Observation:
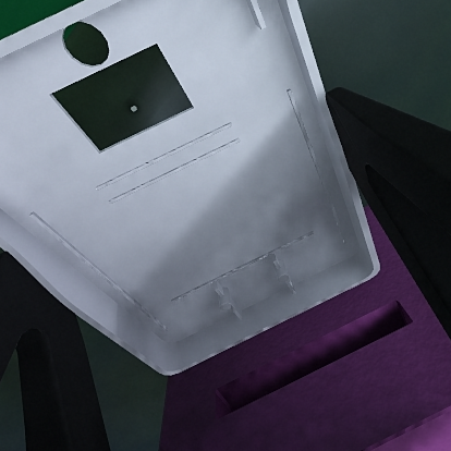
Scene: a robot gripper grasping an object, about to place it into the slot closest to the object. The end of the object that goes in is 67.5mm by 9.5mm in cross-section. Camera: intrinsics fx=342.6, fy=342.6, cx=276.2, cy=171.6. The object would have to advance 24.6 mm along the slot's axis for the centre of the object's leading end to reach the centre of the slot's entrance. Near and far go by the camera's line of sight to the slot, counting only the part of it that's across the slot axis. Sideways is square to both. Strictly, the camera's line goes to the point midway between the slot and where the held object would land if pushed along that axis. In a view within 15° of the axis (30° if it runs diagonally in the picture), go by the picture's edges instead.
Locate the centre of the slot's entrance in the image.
[310, 357]

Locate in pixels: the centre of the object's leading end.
[271, 312]

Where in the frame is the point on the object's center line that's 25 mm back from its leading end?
[235, 263]

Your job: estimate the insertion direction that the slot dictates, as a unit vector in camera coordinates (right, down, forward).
[0.40, 0.83, 0.39]

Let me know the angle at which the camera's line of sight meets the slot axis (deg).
40

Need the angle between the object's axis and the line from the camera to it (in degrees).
35

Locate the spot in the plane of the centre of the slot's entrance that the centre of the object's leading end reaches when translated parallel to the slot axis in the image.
[302, 363]

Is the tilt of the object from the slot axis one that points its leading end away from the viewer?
yes

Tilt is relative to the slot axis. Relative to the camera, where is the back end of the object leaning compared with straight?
Toward the camera
